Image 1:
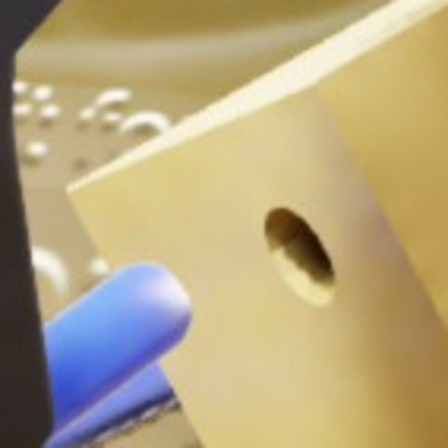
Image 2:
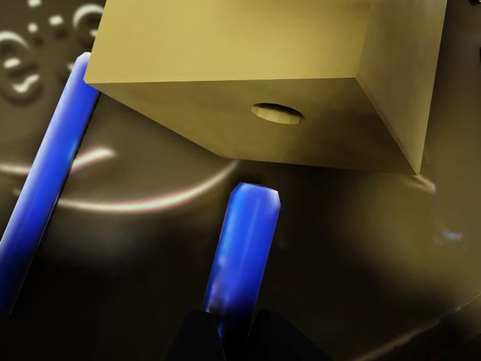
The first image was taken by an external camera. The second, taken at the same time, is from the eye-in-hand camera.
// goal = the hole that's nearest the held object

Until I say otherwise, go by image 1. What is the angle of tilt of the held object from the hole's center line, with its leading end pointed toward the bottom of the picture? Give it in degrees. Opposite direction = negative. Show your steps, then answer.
Leading end at (173, 289)
10 mm back along its center line: (69, 367)
If it were straight, that would be at (65, 351)
The difference has a component of 15.6 px toward the bottom of the picture
At about 13.86 px/mm, that's 15.6 / 13.86 = 1.1 mm
Its back end leans asin(1.1 / 10) = 6° that way, so its leading end points toward the top of the picture
Final answer: -6
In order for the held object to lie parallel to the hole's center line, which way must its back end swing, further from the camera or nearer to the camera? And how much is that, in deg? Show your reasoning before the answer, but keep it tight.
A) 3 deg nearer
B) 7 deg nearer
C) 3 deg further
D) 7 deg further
If it were straight, the held object would be seen about 63° from end-on
It's seen about 70° from end-on
Its back end leans 70 - 63 = 7° further from the camera, so its leading end points nearer to the camera
Final answer: B
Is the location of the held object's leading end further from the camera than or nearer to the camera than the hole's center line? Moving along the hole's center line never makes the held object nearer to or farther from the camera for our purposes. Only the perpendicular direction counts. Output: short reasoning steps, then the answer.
Image 1: leading end at (173, 289), hole at (300, 256)
Image 2: leading end at (259, 184), hole at (277, 114)
Let g be the gap along the axis, d the offset away from image 1's camera, and s the offset downward in image 1
s ≈ -2.6 mm
In image 1 it looks 9.2 mm out along the axis: 0.89 g + 0.47 d = 9.2
In image 2 it looks -0.3 mm across the axis (right is positive): -0.83 d + 0.55 s = -0.3
Solving: g = 11.1 mm, d = -1.4 mm
Final answer: Nearer
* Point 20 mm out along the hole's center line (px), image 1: (88, 379)
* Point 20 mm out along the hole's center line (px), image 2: (247, 251)
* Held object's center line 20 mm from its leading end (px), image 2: (223, 329)
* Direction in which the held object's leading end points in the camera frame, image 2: [0.24, -0.97, 0.00]
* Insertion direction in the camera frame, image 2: [0.22, -0.96, 0.15]
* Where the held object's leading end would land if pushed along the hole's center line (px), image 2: (276, 107)
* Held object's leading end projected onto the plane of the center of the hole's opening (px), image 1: (289, 221)
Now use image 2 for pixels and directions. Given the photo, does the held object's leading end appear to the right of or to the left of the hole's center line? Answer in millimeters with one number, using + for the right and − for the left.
-0.4
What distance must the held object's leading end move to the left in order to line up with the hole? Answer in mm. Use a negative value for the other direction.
-0.4
